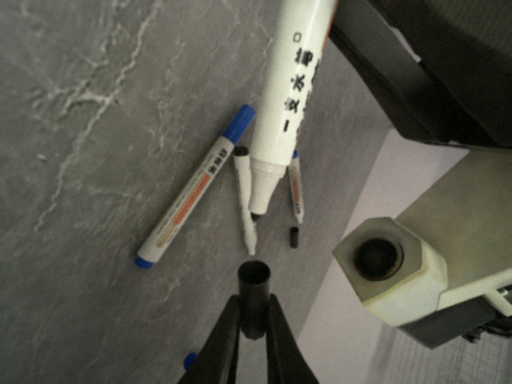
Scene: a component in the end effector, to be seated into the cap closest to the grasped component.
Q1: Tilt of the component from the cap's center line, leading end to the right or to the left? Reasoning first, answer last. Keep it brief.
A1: Leading end at [253, 221]
50 mm back along its center line: [292, 67]
If it were straight, that would be at [253, 62]
The difference has a component of 39.1 px to the right
At about 3.6 px/mm, that's 39.1 / 3.6 = 10.9 mm
Its back end leans asin(10.9 / 50) = 13° that way, so its leading end points to the left
Final answer: Left

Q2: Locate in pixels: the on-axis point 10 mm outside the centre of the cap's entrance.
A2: [254, 252]

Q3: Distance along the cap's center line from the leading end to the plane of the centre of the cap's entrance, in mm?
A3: 24.3 mm

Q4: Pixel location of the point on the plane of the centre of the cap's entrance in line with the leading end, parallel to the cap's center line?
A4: [254, 271]

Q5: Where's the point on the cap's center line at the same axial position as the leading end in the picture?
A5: [253, 221]

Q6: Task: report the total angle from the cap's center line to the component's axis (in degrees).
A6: 13°
